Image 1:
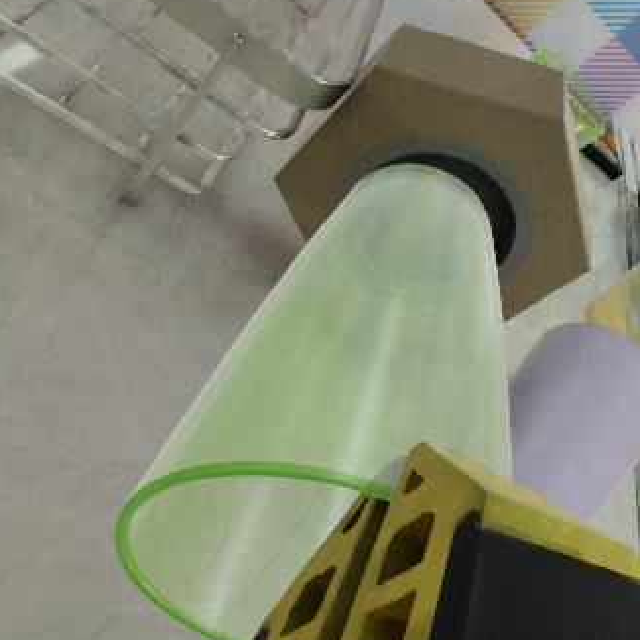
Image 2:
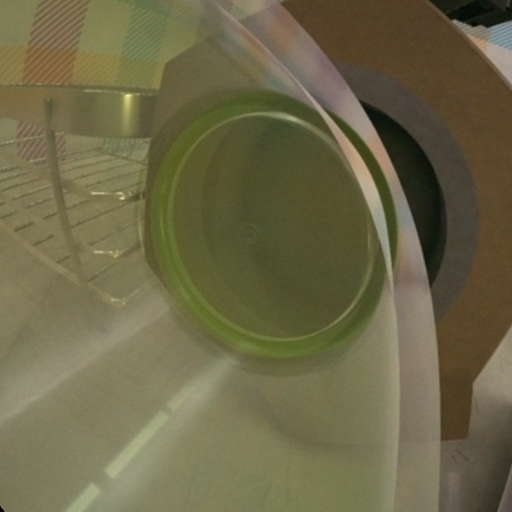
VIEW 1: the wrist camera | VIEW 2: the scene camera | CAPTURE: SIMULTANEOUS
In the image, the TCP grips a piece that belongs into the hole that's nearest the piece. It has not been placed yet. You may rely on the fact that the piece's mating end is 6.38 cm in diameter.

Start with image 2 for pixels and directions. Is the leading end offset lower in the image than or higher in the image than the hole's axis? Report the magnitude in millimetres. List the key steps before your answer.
Leading end at [258, 232], hole at [308, 229]
Gap along the axis ≈ 12.4 mm
Pushed straight in, it lands at [282, 218]
Its miss has a component of 10.0 px toward the top of the picture
Scale that way ≈ 3.92 px/mm
Offset = 10.0 / 3.92 = 2.6 mm
=> 2.6 mm higher
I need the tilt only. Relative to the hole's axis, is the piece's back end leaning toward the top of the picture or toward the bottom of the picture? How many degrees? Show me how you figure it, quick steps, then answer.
Leading end at [258, 232]
30 mm back along its center line: [156, 283]
If it were straight, that would be at [158, 296]
The difference has a component of 13.0 px toward the top of the picture
At about 6.85 px/mm, that's 13.0 / 6.85 = 1.9 mm
Its back end leans asin(1.9 / 30) = 4° that way, so its leading end points toward the bottom of the picture
=> 4° up
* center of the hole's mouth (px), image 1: [434, 225]
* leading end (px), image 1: [416, 231]
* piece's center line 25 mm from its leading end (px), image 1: [405, 269]
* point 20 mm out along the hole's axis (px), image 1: [425, 255]
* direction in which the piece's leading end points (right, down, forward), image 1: [0.11, -0.61, 0.79]
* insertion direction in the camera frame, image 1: [0.14, -0.65, 0.75]
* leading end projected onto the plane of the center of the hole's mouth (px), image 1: [422, 213]
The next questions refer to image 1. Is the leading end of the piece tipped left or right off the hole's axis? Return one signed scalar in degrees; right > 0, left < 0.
-1
